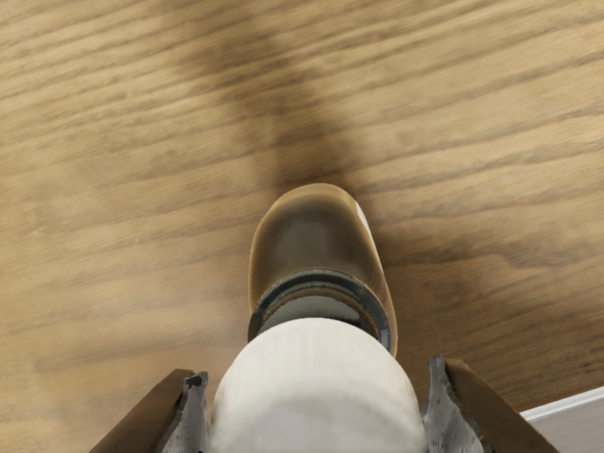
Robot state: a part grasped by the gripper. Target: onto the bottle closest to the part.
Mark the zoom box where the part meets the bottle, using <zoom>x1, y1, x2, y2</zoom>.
<zoom>110, 133, 430, 453</zoom>
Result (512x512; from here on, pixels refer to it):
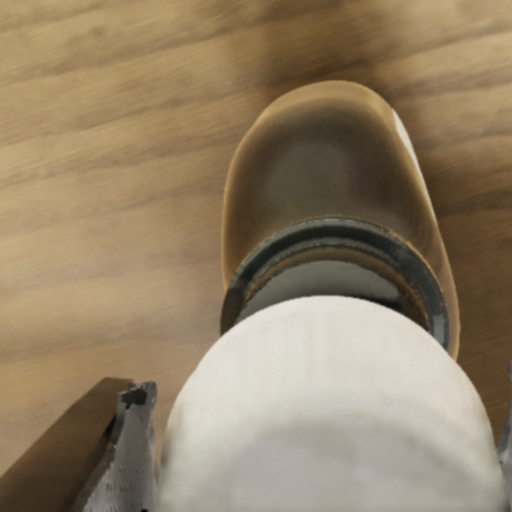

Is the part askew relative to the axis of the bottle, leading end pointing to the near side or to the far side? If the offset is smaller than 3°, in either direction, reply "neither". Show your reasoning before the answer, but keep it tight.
If it were straight, the part would be seen about 23° from end-on
It's seen about 27° from end-on
Its tail end leans 27 - 23 = 4° to the far side, so its leading end points to the near side
=> near side

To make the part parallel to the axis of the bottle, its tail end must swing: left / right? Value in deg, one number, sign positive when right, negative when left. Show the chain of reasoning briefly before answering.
Leading end at (326, 432)
10 mm back along its center line: (329, 485)
If it were straight, that would be at (320, 477)
The difference has a component of 10.0 px right
At about 11.22 px/mm, that's 10.0 / 11.22 = 0.9 mm
Its tail end leans asin(0.9 / 10) = 5° that way, so its leading end points left
=> -5
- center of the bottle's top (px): (328, 372)
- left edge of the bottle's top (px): (222, 358)
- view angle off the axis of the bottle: 20°
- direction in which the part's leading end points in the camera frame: [-0.01, -0.21, 0.98]
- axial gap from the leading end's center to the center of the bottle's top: 15.6 mm
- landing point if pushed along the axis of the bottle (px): (333, 377)
